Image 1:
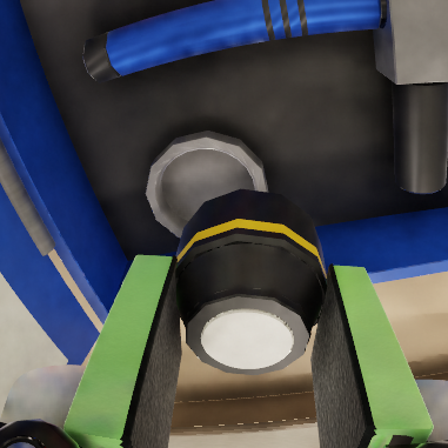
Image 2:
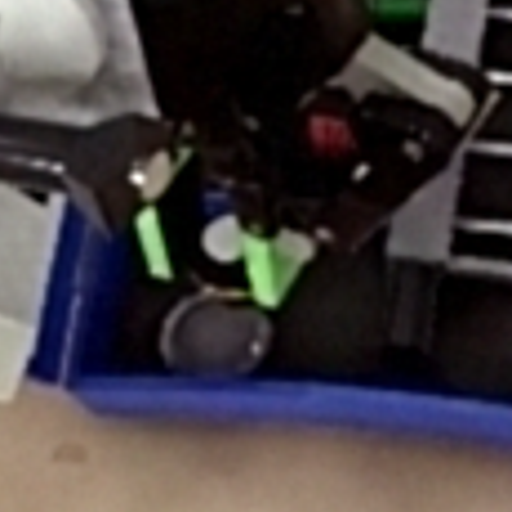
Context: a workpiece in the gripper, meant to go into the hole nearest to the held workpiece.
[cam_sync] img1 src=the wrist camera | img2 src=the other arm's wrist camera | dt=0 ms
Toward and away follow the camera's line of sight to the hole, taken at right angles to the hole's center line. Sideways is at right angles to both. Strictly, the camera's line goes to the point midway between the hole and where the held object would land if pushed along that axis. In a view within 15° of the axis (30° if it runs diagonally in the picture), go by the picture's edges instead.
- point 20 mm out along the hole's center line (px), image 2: [203, 316]
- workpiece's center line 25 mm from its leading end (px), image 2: [229, 237]
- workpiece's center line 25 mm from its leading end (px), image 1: [247, 343]
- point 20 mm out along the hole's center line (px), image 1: [198, 231]
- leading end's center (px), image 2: [244, 270]
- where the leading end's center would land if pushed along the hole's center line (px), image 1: [251, 161]
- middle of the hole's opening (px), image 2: [214, 336]
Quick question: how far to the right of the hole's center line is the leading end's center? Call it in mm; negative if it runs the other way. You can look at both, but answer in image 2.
18
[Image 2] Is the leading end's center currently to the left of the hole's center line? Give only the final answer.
no
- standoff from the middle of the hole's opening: 43 mm
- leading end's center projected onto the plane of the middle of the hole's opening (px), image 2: [264, 317]
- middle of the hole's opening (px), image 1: [206, 195]
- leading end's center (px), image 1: [250, 248]
